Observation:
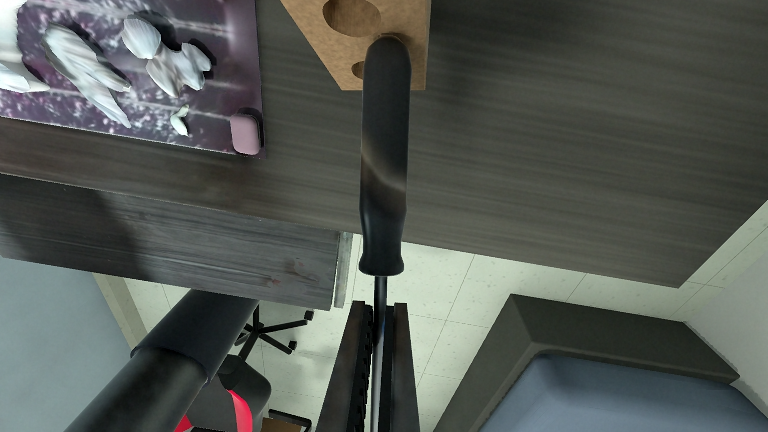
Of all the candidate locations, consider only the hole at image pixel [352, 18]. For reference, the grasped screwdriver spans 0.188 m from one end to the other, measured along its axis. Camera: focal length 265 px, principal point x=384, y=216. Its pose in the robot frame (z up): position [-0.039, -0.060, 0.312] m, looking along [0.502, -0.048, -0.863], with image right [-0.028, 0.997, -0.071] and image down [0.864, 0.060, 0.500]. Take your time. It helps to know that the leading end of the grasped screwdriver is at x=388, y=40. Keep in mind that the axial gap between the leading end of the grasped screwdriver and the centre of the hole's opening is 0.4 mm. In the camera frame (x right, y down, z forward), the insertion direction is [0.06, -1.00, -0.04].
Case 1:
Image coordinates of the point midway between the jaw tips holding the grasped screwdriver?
x=378, y=326

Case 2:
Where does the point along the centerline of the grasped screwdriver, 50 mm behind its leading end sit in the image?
x=384, y=173

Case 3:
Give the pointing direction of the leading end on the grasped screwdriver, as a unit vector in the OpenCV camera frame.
[0.03, -1.00, -0.04]

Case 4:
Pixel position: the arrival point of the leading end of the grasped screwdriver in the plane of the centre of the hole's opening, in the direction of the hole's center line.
x=388, y=39

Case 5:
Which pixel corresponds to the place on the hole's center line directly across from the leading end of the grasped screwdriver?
x=352, y=19

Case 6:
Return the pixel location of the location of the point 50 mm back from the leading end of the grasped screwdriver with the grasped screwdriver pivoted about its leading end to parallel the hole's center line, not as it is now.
x=380, y=173

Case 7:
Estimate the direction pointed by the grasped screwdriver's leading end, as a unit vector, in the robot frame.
[-0.88, -0.03, -0.47]

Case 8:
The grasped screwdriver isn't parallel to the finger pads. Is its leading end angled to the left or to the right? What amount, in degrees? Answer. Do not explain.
0°

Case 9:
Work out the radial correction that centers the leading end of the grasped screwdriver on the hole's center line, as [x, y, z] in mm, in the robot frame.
[-5.1, -11.9, 9.4]

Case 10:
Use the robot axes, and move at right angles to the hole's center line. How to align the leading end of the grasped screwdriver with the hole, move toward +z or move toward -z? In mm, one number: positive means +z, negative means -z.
+9

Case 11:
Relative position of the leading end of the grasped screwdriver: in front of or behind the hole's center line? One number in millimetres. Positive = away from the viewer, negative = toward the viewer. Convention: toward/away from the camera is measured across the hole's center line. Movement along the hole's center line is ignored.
+9

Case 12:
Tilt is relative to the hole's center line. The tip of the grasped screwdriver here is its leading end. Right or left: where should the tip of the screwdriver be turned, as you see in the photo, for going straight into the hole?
right

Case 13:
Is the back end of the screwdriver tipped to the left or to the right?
right
